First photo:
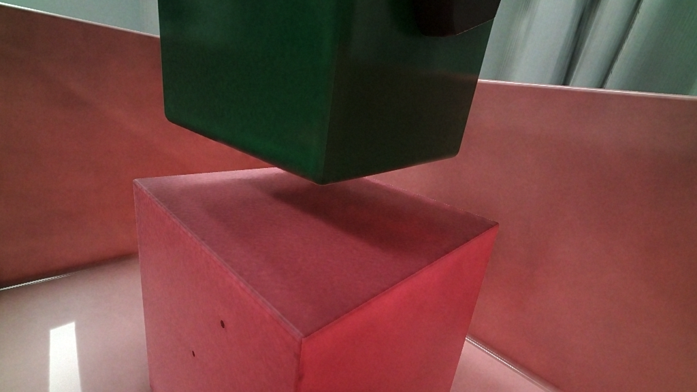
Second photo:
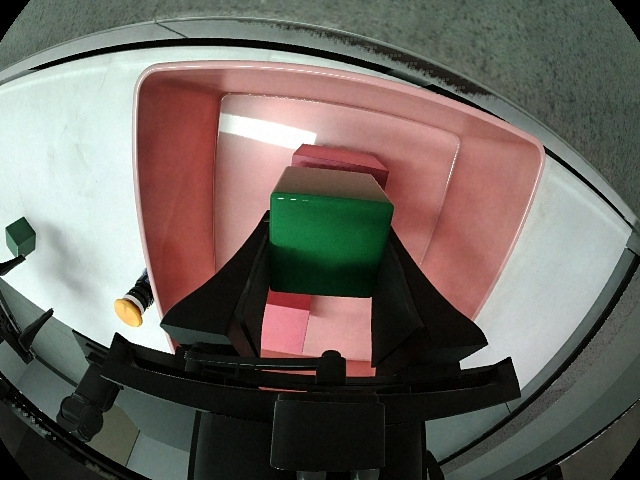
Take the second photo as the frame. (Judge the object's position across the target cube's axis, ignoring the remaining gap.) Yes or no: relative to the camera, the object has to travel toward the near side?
No
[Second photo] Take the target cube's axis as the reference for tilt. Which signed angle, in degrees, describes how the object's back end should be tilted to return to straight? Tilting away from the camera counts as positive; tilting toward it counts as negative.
-2°
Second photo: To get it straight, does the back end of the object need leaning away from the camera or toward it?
Toward the camera
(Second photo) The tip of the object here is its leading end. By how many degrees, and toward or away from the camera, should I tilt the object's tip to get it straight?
2 degrees, away from the camera.
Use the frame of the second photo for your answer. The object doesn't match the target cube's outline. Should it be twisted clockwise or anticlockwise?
clockwise
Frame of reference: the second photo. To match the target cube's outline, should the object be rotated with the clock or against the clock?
with
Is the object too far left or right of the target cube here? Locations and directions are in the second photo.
left
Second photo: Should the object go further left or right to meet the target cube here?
right
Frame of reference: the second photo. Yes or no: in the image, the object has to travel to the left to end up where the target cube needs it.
No
